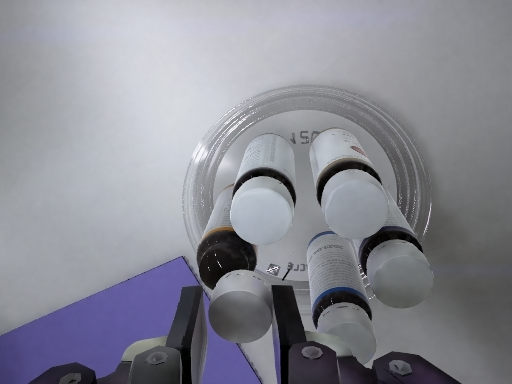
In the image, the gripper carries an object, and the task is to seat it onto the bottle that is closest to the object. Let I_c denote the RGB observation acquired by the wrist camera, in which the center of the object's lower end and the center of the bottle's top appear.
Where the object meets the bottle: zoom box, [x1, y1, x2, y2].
[170, 210, 340, 380]
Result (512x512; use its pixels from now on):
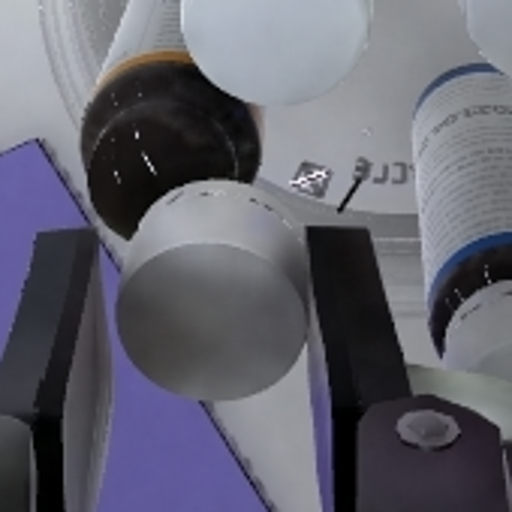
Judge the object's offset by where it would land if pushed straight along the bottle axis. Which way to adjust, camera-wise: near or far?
Near.
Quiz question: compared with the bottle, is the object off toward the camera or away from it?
Away from it
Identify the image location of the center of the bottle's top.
[160, 186]
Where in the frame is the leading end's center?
[220, 254]
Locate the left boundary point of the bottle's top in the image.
[87, 171]
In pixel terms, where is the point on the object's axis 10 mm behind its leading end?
[213, 305]
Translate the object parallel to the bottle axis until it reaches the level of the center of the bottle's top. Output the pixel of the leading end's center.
[227, 215]
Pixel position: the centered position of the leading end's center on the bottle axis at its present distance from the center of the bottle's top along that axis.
[150, 224]
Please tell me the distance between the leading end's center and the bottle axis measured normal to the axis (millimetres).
9.1 mm
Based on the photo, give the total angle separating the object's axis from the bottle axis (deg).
1°
